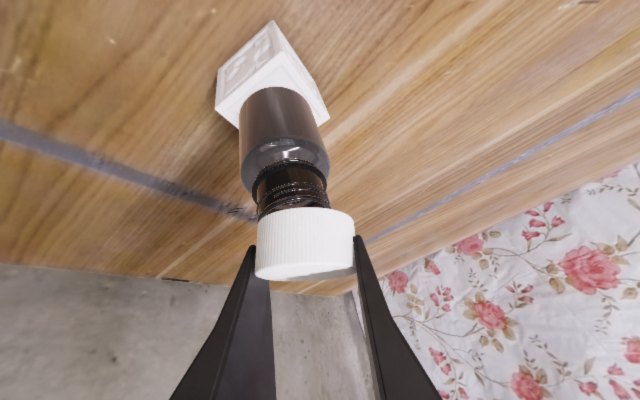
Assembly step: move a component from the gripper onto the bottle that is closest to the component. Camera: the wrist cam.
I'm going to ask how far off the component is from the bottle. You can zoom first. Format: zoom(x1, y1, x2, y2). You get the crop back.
zoom(210, 120, 380, 290)
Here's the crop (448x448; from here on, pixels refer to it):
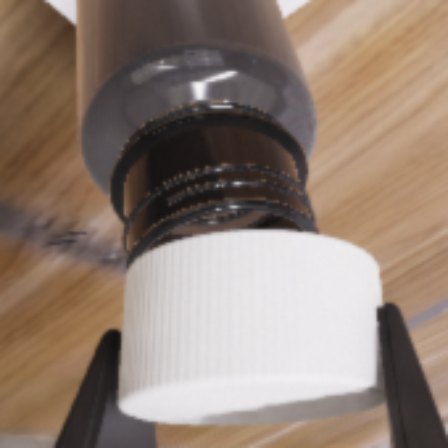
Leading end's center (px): (254, 280)
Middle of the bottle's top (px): (227, 267)
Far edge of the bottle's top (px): (238, 313)
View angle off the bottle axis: 58°
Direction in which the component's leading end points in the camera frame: [-0.05, -0.90, 0.44]
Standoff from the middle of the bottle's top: 8.5 mm
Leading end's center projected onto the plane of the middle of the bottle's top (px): (244, 234)
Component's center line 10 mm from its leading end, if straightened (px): (267, 340)
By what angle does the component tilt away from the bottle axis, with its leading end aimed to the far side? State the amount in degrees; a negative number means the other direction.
-11
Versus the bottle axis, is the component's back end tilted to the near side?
No
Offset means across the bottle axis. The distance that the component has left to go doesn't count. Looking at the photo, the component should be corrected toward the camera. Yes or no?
No
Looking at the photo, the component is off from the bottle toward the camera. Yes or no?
Yes
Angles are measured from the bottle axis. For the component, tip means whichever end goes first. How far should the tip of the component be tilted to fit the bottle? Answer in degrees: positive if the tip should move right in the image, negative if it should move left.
-10°
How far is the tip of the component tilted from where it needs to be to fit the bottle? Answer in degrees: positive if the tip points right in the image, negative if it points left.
+10°
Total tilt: 15°
